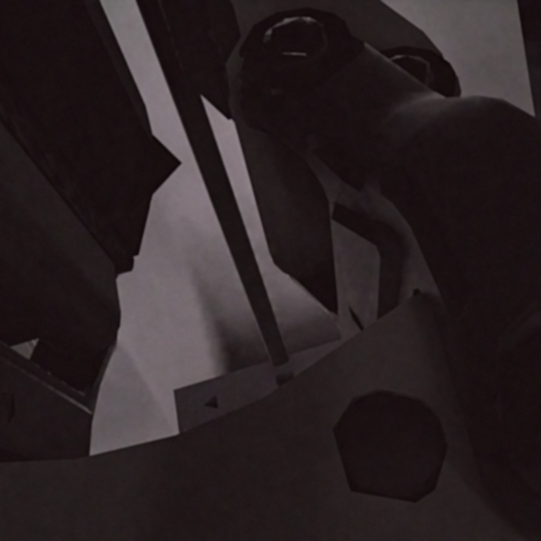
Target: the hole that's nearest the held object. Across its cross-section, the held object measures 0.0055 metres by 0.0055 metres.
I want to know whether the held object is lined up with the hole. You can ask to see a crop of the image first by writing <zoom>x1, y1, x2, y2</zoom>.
<zoom>240, 310, 340, 410</zoom>
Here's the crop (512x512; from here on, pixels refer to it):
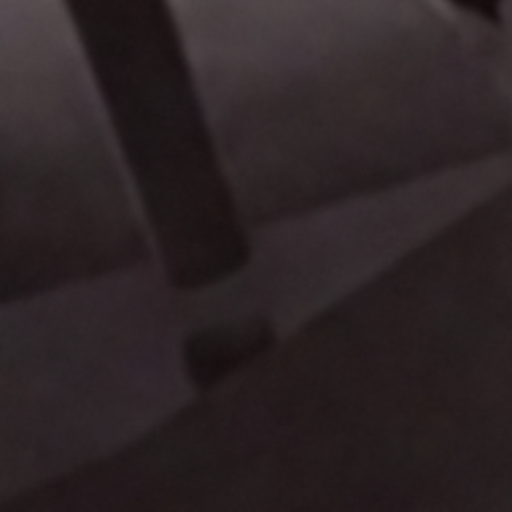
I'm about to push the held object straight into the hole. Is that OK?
No. Turn the held object 6° clockwise, as seen from its rear end. Then guide it straight in.
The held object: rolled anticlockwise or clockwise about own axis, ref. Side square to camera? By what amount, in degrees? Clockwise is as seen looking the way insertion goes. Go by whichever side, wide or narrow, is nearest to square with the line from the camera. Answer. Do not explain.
3° anticlockwise
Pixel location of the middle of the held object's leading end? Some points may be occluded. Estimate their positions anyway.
x=204, y=255
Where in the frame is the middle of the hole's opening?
x=233, y=362
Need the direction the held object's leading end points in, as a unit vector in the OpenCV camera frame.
[0.19, 0.61, 0.77]
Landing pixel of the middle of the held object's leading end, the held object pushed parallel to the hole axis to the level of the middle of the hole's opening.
x=241, y=360
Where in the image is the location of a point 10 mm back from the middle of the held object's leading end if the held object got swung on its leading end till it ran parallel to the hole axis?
x=174, y=167
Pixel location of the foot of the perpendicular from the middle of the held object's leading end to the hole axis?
x=196, y=257
